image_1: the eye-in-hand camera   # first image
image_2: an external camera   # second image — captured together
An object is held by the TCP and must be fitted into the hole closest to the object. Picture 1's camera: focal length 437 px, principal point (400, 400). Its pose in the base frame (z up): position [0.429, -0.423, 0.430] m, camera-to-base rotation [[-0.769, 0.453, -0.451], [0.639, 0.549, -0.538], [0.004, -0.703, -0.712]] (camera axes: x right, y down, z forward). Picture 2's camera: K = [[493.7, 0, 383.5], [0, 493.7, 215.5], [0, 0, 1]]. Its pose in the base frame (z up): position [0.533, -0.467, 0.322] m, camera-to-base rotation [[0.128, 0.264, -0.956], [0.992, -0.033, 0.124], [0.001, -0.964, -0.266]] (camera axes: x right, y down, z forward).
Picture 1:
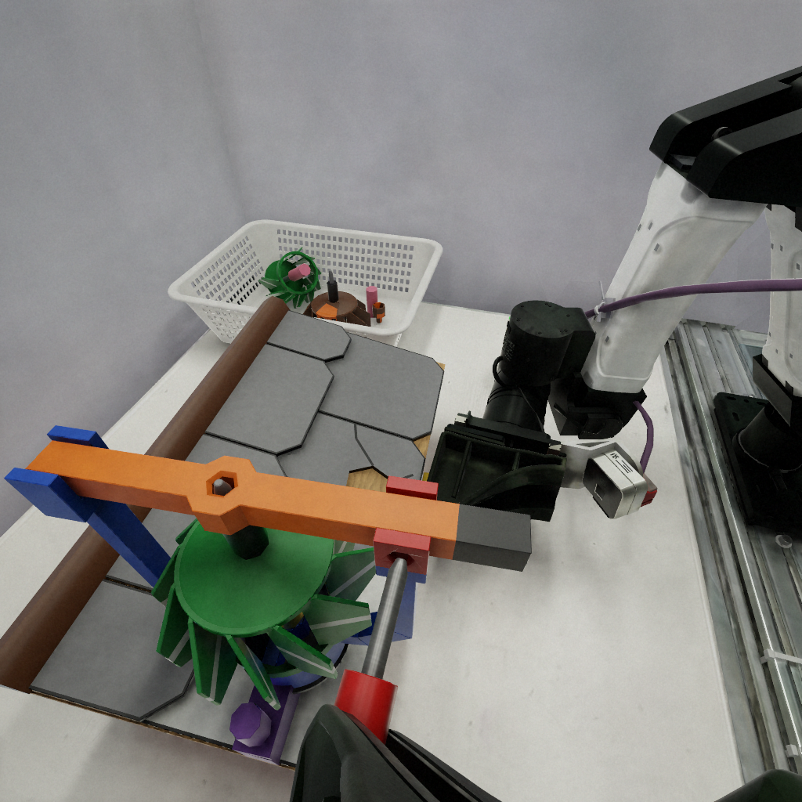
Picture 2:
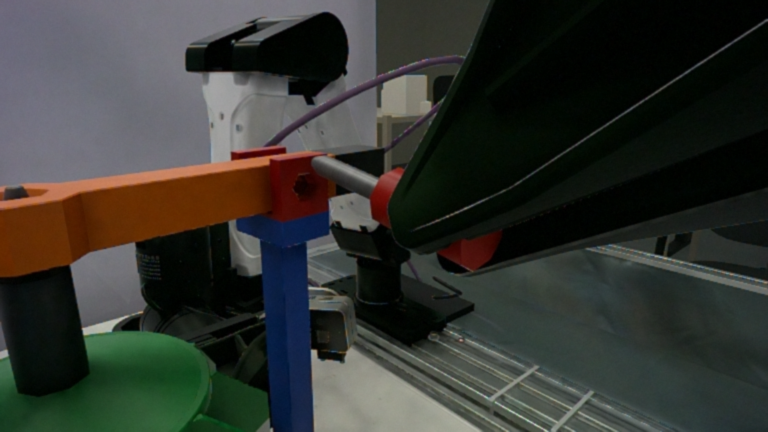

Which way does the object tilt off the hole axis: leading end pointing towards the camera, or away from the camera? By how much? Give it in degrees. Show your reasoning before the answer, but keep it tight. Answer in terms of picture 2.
If it were straight, the object would be seen about 40° from end-on
It's seen about 39° from end-on
Its back end leans 40 - 39 = 1° towards the camera, so its leading end points away from the camera
Answer: Away, 1°

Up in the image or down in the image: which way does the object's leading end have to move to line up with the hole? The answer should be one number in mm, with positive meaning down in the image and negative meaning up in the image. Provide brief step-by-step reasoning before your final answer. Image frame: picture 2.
Leading end at (315, 161), hole at (305, 186)
Gap along the axis ≈ 3.7 mm
Pushed straight in, it lands at (307, 160)
Its miss has a component of 26.1 px up in the image
Scale that way ≈ 3.41 px/mm
Offset = 26.1 / 3.41 = 7.7 mm
Answer: 7.7

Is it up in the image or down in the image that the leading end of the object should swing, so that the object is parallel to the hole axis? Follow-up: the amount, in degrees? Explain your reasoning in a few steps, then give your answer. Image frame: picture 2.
Leading end at (315, 161)
50 mm back along its center line: (446, 222)
If it were straight, that would be at (461, 187)
The difference has a component of 36.6 px down in the image
At about 4.53 px/mm, that's 36.6 / 4.53 = 8.1 mm
Its back end leans asin(8.1 / 50) = 9° that way, so its leading end points up in the image
Answer: Down, 9°

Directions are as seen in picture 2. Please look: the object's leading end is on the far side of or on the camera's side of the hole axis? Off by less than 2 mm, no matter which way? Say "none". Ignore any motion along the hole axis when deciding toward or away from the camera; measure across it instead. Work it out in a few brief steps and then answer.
Picture 2: leading end at (315, 161), hole at (305, 186)
Picture 1: leading end at (401, 559), hole at (400, 558)
Let g be the gap along the axis, d the offset away from picture 2's camera, and s the offset downward in picture 2
s ≈ -7.7 mm
In picture 2 it looks 1.1 mm out along the axis: 0.64 g + 0.77 d + 0.03 s = 1.1
In picture 1 it looks 0.2 mm out along the axis: 0.91 g + 0.09 d + 0.4 s = 0.2
Solving: g = 3.7 mm, d = -1.4 mm
Answer: none

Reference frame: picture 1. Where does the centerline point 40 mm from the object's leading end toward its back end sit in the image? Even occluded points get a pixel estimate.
(362, 712)

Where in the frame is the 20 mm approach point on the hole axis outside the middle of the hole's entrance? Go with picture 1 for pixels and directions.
(388, 622)

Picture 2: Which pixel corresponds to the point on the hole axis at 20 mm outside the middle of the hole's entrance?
(352, 197)

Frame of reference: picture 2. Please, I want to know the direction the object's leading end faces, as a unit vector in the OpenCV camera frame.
[-0.67, -0.34, 0.66]

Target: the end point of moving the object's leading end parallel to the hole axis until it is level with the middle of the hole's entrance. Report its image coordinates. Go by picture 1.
(403, 548)

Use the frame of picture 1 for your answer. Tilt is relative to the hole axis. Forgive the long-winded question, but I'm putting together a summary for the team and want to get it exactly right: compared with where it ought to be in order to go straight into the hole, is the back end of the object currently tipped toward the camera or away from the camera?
Away

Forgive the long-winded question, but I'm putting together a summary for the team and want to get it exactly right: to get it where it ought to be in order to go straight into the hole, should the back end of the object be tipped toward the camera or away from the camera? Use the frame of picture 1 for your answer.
Toward

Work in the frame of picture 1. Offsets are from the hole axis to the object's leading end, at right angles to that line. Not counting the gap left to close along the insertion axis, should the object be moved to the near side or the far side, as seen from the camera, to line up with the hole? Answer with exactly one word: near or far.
far
